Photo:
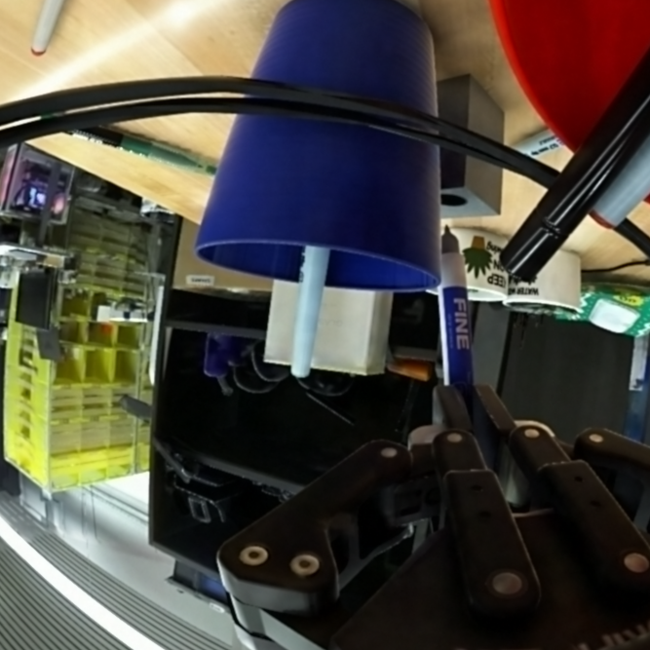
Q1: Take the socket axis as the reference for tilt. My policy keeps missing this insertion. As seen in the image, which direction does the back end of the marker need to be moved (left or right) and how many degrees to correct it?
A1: Left, 10 degrees
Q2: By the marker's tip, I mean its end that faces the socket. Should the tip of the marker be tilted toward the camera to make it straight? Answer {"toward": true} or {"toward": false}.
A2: {"toward": true}
